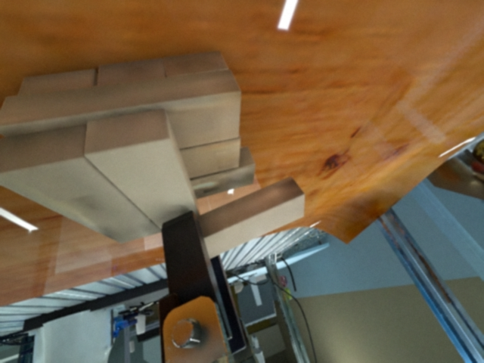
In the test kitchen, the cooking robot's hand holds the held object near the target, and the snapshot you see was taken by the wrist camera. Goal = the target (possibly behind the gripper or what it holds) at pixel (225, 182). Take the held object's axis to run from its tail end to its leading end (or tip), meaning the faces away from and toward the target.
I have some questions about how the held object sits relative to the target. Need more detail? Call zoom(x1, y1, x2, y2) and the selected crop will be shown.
zoom(110, 110, 310, 310)
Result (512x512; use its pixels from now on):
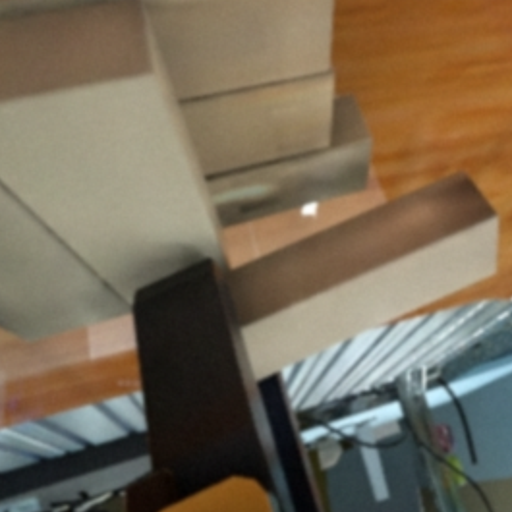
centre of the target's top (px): (294, 187)
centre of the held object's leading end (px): (321, 263)
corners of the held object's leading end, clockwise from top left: (144, 305), (463, 167), (466, 228), (192, 349)
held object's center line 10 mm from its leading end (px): (335, 298)
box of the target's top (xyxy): [202, 138, 375, 230]
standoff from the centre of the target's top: 19.3 mm
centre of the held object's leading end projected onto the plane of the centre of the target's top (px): (299, 194)
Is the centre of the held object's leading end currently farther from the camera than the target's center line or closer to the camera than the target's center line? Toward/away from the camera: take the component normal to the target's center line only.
farther
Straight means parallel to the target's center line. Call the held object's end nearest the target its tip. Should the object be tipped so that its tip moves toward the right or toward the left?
Its tip should move toward the right.
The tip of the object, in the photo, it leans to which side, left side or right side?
left
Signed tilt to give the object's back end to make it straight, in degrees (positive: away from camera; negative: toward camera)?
+14°
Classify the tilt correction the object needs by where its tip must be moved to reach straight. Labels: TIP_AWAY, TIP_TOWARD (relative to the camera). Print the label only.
TIP_TOWARD
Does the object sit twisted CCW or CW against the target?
It sits twisted 9° CCW.
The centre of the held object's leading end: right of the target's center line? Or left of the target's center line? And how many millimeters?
0.5 mm right
